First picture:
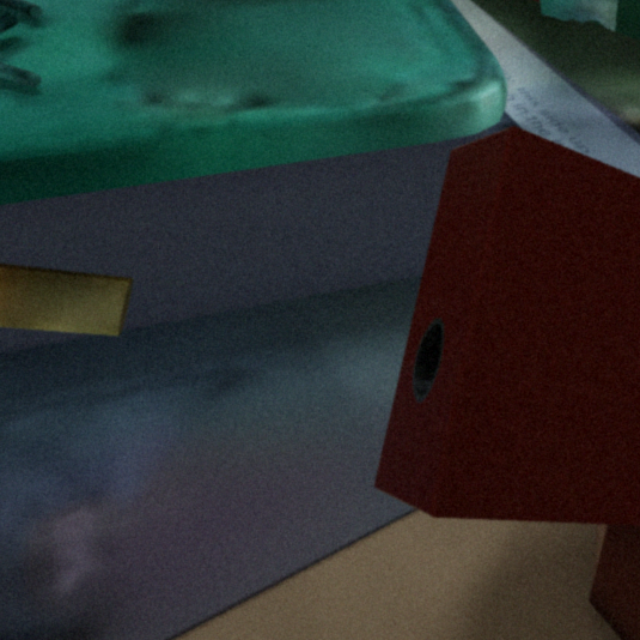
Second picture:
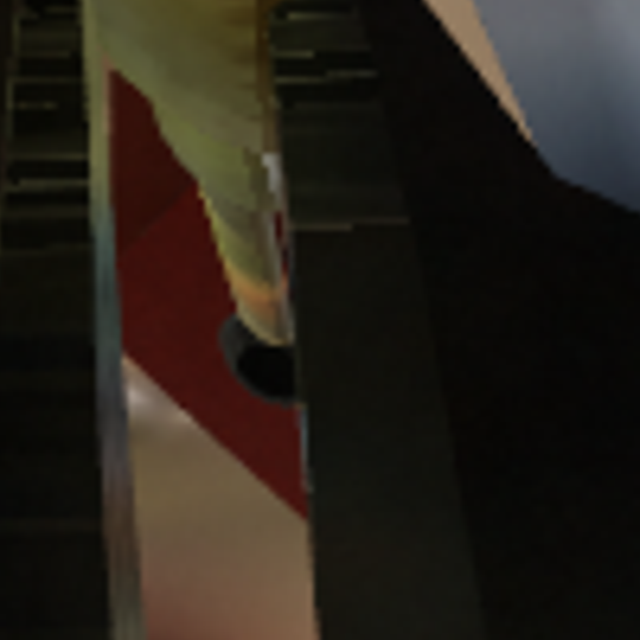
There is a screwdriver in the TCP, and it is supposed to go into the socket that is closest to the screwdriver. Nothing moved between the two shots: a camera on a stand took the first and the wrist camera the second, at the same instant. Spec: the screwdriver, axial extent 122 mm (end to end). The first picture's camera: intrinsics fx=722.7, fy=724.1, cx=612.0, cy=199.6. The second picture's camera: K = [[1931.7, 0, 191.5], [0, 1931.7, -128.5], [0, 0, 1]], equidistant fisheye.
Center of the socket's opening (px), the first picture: x=427, y=359
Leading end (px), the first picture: x=128, y=307
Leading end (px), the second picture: x=265, y=316
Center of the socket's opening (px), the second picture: x=268, y=356
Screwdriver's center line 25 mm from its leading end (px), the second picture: x=251, y=246
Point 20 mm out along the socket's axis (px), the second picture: x=265, y=338
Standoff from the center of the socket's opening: 36.8 mm
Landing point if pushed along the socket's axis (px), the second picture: x=271, y=352
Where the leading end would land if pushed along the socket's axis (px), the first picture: x=426, y=359

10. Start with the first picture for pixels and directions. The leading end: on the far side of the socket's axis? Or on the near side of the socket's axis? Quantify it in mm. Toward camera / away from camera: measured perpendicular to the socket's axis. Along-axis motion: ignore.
0.5 mm to the far side

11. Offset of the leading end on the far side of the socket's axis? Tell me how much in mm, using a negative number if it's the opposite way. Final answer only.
0.5

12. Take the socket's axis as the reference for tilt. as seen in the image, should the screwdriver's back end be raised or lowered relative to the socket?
it should be raised.

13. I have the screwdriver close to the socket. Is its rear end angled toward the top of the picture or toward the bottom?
Bottom

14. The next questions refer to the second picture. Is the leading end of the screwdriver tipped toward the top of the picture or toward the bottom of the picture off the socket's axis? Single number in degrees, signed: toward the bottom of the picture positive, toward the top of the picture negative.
6
